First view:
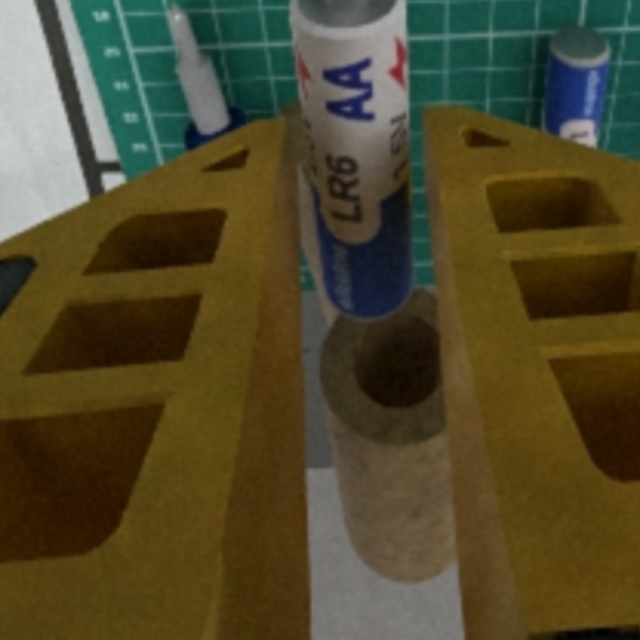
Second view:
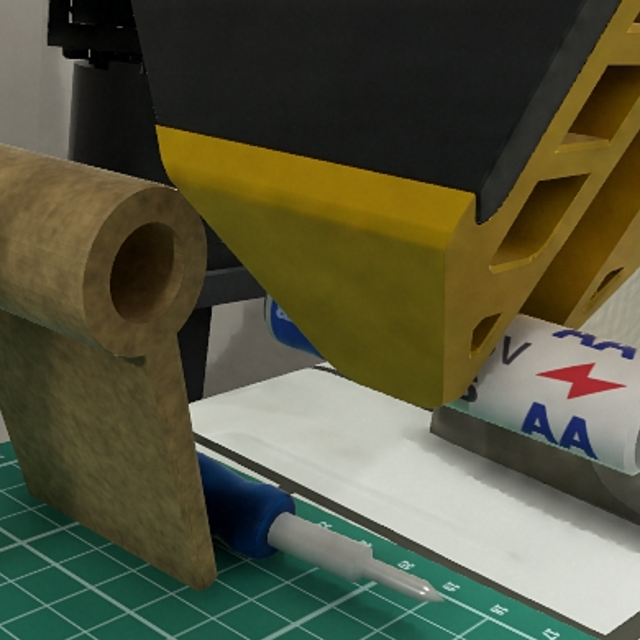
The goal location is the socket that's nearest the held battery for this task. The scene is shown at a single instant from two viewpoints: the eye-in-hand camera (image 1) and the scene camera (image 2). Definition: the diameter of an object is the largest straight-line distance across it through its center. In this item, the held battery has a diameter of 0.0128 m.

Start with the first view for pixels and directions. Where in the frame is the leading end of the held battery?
x=369, y=282
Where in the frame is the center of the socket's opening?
x=398, y=358
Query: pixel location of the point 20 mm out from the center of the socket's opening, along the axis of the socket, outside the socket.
x=393, y=281
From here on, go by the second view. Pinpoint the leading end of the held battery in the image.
x=291, y=295
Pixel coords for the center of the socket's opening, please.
x=148, y=273
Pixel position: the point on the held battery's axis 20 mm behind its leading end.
x=419, y=339
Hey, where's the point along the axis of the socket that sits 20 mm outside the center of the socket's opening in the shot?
x=253, y=308
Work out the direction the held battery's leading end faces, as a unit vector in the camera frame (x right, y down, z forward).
[-0.71, -0.32, 0.63]
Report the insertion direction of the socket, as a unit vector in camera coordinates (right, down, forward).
[-0.71, -0.30, 0.63]
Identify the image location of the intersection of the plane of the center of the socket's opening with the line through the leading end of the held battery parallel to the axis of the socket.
x=166, y=256
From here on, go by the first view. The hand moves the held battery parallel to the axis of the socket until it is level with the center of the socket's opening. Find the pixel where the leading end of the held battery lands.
x=377, y=373
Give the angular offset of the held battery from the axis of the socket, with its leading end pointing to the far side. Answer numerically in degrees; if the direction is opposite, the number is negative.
-1
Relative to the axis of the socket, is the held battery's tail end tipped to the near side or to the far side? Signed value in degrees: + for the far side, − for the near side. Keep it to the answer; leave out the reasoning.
1
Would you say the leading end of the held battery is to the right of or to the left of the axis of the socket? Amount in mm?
4 mm left
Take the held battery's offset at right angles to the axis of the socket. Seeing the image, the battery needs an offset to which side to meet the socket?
The right
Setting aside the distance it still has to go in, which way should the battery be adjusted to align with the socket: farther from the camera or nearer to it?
Farther
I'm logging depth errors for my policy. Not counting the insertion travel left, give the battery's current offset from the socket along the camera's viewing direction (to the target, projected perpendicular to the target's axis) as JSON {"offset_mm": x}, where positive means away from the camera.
{"offset_mm": -2}
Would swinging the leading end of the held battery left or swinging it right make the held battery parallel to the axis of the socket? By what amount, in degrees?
1 deg right
